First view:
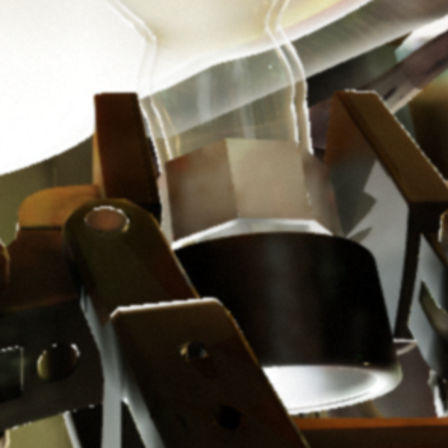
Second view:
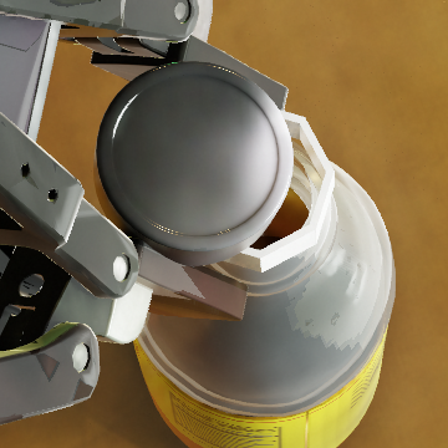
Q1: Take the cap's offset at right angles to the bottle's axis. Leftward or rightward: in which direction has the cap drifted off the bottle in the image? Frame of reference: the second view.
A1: Leftward
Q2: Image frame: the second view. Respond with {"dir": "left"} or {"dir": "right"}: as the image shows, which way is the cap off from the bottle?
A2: {"dir": "left"}
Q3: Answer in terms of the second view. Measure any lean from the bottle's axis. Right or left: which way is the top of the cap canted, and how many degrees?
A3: Right, 7 degrees
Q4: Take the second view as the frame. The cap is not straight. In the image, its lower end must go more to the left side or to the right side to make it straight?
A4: right
